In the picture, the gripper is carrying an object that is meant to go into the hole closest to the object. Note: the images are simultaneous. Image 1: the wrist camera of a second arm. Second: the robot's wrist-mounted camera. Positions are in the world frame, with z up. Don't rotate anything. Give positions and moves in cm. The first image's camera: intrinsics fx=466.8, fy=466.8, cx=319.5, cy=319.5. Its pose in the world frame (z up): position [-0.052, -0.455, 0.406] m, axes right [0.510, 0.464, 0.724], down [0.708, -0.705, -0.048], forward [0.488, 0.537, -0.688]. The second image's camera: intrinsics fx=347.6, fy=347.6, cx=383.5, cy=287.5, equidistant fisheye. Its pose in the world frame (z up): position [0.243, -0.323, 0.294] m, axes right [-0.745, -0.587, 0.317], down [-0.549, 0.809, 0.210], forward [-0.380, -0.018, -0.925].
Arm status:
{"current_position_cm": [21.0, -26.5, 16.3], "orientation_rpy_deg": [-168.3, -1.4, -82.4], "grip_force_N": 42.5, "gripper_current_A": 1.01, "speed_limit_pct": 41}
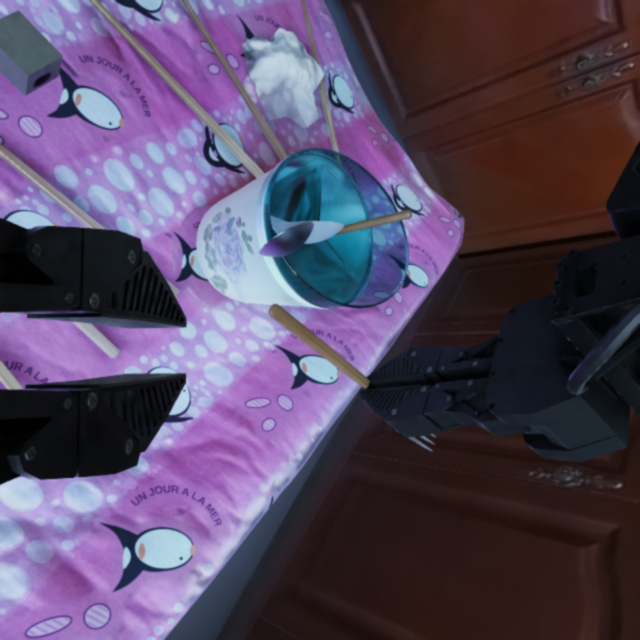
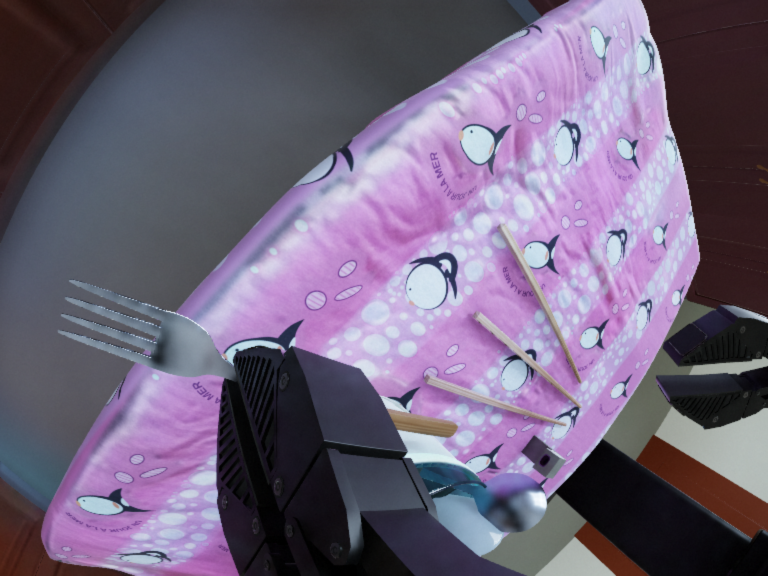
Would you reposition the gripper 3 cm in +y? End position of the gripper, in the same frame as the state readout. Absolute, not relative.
[21.0, -23.5, 16.3]
